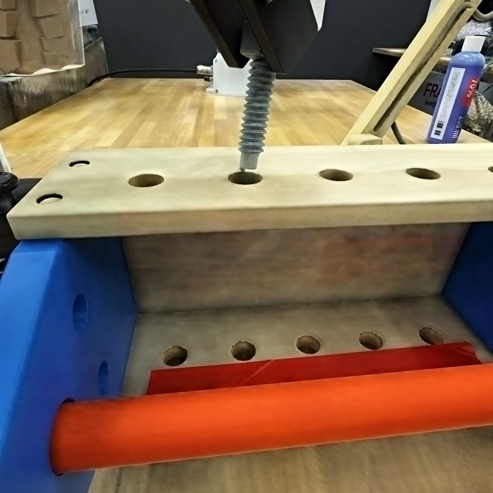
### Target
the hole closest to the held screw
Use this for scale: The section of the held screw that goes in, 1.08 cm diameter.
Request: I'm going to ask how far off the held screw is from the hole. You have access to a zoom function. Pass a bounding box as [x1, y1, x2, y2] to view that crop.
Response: [160, 90, 300, 230]
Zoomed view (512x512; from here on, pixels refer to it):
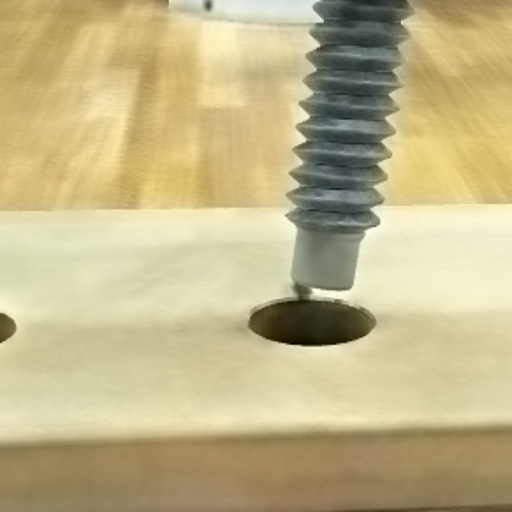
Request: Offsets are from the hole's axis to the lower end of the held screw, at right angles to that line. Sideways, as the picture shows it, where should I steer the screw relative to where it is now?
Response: Further left
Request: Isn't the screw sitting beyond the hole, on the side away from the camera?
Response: Yes
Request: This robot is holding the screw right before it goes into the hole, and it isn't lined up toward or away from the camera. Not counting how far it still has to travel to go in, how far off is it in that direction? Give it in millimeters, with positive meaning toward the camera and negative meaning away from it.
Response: -1.4 mm
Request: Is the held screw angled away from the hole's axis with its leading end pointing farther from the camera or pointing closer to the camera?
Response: Closer
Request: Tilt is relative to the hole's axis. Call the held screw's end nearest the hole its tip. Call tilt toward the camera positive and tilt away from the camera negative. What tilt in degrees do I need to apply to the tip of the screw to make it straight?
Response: -12°
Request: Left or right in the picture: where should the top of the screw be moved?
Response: Left
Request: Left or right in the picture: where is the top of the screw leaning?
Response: Right
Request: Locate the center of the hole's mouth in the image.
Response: (310, 320)
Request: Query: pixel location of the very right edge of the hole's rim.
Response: (373, 321)
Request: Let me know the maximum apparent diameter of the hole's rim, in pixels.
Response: 124 px
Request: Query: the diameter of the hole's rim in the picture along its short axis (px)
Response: 47 px
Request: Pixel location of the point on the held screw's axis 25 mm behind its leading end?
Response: (357, 51)
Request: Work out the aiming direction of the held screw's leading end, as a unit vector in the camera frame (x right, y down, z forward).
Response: [-0.16, 0.92, 0.37]
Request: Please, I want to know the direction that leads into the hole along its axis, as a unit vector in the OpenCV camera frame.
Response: [-0.02, 0.83, 0.55]
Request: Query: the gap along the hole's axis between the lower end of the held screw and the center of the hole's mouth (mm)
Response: 3.7 mm
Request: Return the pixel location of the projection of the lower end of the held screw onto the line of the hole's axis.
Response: (311, 289)
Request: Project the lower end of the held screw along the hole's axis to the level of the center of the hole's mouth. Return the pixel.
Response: (320, 316)
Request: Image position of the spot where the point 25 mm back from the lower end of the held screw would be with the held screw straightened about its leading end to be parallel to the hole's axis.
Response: (325, 53)
